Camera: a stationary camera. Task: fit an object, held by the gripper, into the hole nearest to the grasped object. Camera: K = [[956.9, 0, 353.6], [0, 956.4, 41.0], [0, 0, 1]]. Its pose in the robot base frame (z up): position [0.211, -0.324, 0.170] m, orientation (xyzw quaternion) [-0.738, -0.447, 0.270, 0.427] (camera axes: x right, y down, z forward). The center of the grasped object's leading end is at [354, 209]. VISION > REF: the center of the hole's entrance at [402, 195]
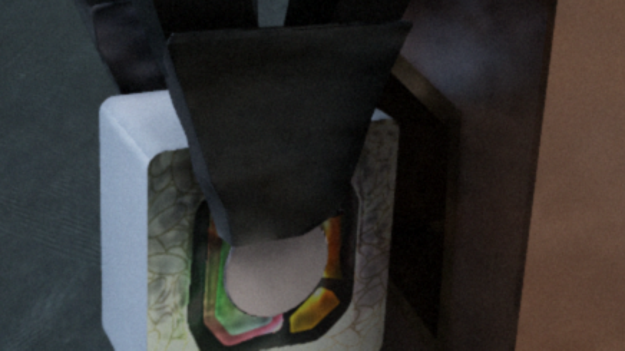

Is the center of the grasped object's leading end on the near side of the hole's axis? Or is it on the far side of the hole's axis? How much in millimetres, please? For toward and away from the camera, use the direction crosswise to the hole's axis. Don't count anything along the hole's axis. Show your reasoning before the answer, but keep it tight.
Leading end at [354, 209], hole at [402, 195]
Gap along the axis ≈ 6.8 mm
Pushed straight in, it lands at [392, 196]
Its miss has a component of 9.4 px to the far side
Scale that way ≈ 2.45 px/mm
Offset = 9.4 / 2.45 = 3.8 mm
=> Far side, 3.8 mm
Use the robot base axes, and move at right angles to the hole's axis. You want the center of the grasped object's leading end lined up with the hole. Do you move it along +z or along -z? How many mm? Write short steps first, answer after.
Move toward the bottom of the picture ≈ 0.4 mm, along [0.68, 0.00, -0.74]
Move to the far side ≈ -3.8 mm, along [-0.74, 0.00, -0.68]
z: 0.4 × -0.74 + -3.8 × -0.68 = 2.3 mm
=> +z, 2.3 mm
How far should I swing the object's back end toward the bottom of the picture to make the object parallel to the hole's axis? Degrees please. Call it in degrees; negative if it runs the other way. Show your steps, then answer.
Leading end at [354, 209]
30 mm back along its center line: [170, 245]
If it were straight, that would be at [170, 272]
The difference has a component of 24.8 px toward the top of the picture
At about 7.07 px/mm, that's 24.8 / 7.07 = 3.5 mm
Its back end leans asin(3.5 / 30) = 7° that way, so its leading end points toward the bottom of the picture
=> 7
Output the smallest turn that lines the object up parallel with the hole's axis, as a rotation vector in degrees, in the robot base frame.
[10, 0, -1]
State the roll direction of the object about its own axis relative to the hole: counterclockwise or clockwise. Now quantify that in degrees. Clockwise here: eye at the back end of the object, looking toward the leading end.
Counterclockwise, 11°
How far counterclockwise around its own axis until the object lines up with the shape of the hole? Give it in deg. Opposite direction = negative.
-11
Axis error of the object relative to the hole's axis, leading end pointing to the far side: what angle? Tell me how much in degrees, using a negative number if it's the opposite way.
8
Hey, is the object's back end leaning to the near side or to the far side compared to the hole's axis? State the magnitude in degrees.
Near side, 8°
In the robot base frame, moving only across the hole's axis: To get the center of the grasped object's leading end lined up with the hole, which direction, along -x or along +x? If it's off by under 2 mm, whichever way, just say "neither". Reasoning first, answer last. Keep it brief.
Move toward the bottom of the picture ≈ 0.4 mm, along [0.68, 0.00, -0.74]
Move to the far side ≈ -3.8 mm, along [-0.74, 0.00, -0.68]
x: 0.4 × 0.68 + -3.8 × -0.74 = 3.1 mm
=> +x
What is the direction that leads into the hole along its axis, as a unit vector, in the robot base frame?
[0.00, 1.00, 0.00]
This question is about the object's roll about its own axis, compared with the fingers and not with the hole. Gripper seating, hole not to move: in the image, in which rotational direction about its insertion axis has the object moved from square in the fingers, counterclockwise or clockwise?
Clockwise
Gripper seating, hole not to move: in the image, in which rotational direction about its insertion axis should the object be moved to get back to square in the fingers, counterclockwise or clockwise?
Counterclockwise
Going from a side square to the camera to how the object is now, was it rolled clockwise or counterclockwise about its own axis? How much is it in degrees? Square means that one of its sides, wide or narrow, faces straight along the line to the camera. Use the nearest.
Clockwise, 30°
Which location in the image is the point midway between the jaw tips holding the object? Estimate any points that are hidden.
[249, 206]
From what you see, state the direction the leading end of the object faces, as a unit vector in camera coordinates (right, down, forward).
[0.87, -0.09, 0.49]
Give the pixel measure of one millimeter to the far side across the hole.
2.5
